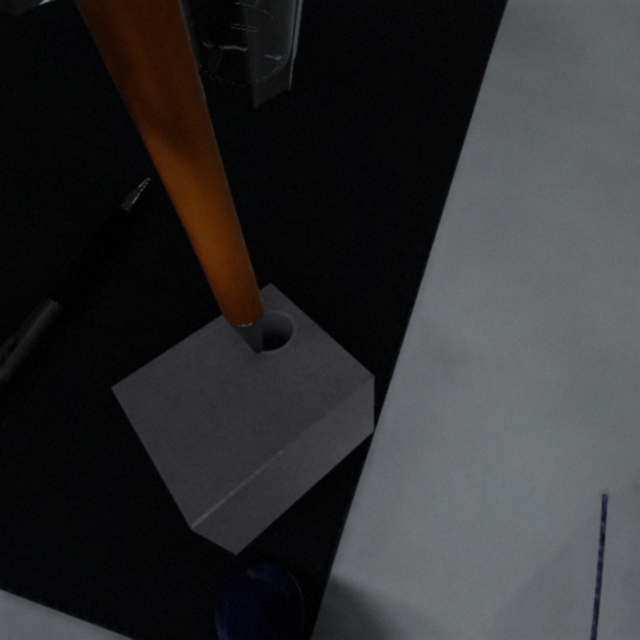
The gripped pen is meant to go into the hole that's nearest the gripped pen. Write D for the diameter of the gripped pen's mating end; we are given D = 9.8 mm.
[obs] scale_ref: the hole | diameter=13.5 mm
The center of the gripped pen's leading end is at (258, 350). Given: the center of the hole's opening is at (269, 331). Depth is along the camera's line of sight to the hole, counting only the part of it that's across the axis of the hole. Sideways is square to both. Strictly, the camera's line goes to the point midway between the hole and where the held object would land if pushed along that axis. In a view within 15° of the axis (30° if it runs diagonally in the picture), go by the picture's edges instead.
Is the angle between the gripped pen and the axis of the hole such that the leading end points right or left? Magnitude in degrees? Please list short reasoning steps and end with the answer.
Leading end at (258, 350)
50 mm back along its center line: (202, 198)
If it were straight, that would be at (196, 196)
The difference has a component of 5.2 px right
At about 5.69 px/mm, that's 5.2 / 5.69 = 0.9 mm
Its tail end leans asin(0.9 / 50) = 1° that way, so its leading end points left
Final answer: 1° left
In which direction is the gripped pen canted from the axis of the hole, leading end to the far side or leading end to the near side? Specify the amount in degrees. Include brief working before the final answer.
If it were straight, the gripped pen would be seen about 36° from end-on
It's seen about 35° from end-on
Its tail end leans 36 - 35 = 1° to the near side, so its leading end points to the far side
Final answer: 1° to the far side
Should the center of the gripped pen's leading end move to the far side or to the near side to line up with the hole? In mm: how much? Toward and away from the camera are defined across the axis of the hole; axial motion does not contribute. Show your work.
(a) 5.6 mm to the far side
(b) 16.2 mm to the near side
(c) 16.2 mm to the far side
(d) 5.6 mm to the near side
Leading end at (258, 350), hole at (269, 331)
Gap along the axis ≈ 0.9 mm
Pushed straight in, it lands at (259, 352)
Its miss has a component of 15.6 px to the near side
Scale that way ≈ 2.81 px/mm
Offset = 15.6 / 2.81 = 5.6 mm
Final answer: a
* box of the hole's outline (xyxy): [246, 313, 293, 351]
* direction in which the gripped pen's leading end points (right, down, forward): [0.08, 0.60, 0.79]
